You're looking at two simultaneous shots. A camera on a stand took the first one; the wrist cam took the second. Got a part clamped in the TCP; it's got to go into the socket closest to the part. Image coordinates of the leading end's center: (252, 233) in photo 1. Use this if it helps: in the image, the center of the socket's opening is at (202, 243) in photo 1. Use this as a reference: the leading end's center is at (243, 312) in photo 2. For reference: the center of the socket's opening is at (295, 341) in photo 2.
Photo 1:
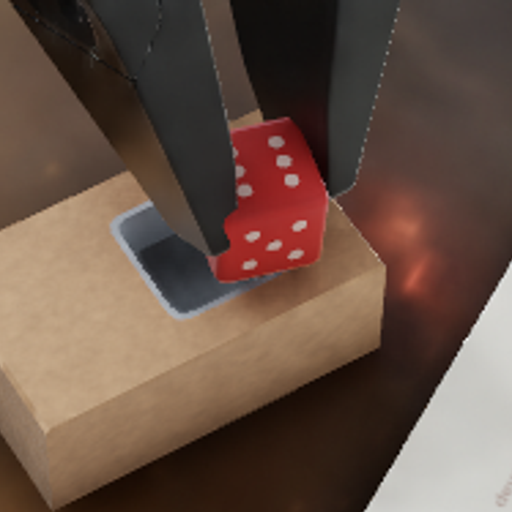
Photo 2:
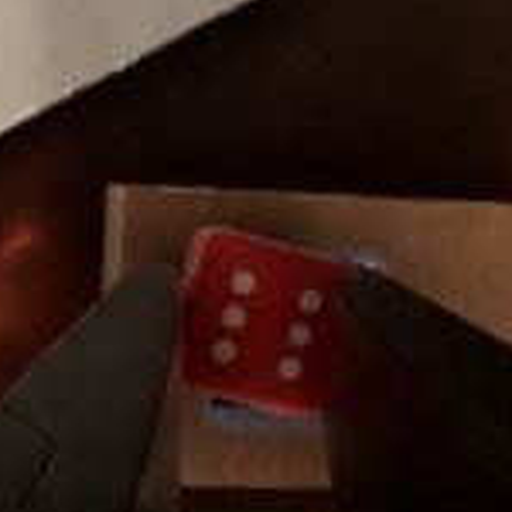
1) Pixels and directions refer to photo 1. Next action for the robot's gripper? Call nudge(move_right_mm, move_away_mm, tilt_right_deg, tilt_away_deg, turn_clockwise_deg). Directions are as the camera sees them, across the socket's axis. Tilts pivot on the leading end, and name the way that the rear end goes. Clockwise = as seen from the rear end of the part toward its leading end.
nudge(-6.4, -0.6, -3, 0, -13)

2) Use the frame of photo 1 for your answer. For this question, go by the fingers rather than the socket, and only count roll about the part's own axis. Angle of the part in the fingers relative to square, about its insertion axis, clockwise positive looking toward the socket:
+17°

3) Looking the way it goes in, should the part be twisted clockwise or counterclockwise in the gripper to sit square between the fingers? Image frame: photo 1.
It should be twisted counterclockwise in the gripper.
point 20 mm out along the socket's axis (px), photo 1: (202, 146)
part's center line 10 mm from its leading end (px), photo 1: (258, 186)
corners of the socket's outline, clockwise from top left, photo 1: (111, 224), (224, 170), (293, 261), (178, 317)
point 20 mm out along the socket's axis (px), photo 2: (351, 371)
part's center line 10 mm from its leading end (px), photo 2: (259, 322)
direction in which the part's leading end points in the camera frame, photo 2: [-0.01, 0.05, 1.00]
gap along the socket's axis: 1.3 mm
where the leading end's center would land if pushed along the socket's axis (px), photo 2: (241, 311)
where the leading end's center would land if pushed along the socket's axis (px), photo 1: (252, 239)

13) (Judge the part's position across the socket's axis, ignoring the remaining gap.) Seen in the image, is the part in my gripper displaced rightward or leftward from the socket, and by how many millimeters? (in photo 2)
Leftward, 5.6 mm

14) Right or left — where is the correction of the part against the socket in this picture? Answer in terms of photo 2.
Right
